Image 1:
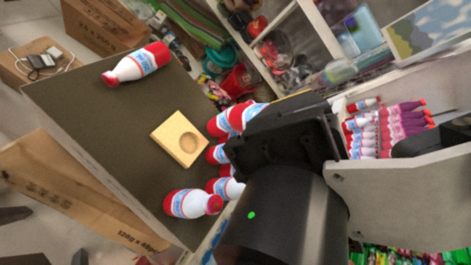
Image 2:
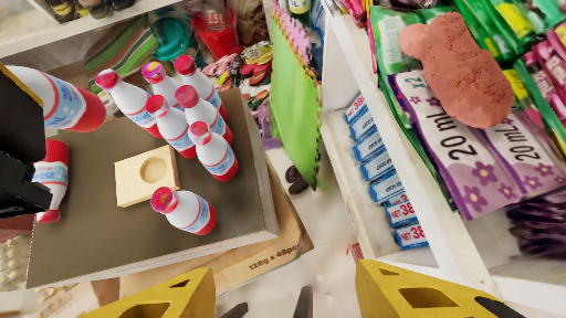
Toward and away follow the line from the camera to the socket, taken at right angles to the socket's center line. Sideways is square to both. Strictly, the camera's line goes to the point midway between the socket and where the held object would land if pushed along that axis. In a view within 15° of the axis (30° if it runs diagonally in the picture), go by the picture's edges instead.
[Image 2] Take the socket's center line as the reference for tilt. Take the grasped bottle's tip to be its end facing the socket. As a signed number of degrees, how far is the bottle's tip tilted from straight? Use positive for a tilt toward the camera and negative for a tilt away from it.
-25°
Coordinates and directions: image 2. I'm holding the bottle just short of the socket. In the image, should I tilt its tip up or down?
Down
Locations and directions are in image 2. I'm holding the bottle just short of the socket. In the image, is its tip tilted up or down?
Up
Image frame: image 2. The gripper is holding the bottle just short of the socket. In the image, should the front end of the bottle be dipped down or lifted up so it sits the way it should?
down
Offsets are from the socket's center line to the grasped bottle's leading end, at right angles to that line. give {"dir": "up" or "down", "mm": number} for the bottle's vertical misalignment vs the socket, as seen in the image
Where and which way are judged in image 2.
{"dir": "up", "mm": 22.6}
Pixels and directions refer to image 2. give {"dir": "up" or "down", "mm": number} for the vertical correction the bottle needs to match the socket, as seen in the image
{"dir": "down", "mm": 22.6}
